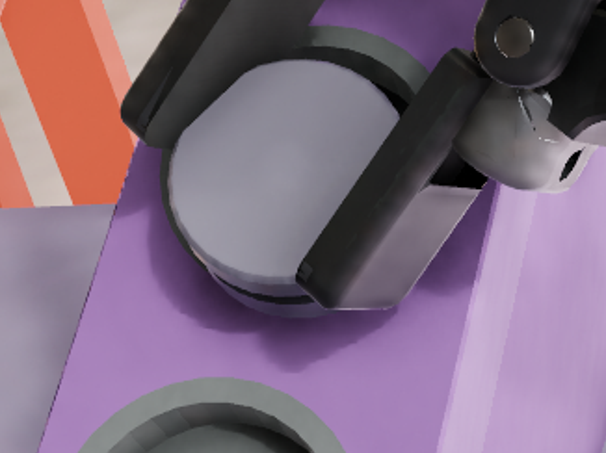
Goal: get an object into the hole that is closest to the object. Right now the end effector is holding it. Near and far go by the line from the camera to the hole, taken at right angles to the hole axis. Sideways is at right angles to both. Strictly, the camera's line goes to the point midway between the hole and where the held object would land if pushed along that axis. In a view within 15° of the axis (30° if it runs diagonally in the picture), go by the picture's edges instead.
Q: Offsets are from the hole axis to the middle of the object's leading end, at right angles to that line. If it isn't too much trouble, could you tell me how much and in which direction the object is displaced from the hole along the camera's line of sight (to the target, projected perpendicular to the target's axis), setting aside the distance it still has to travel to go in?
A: 9 mm toward the camera
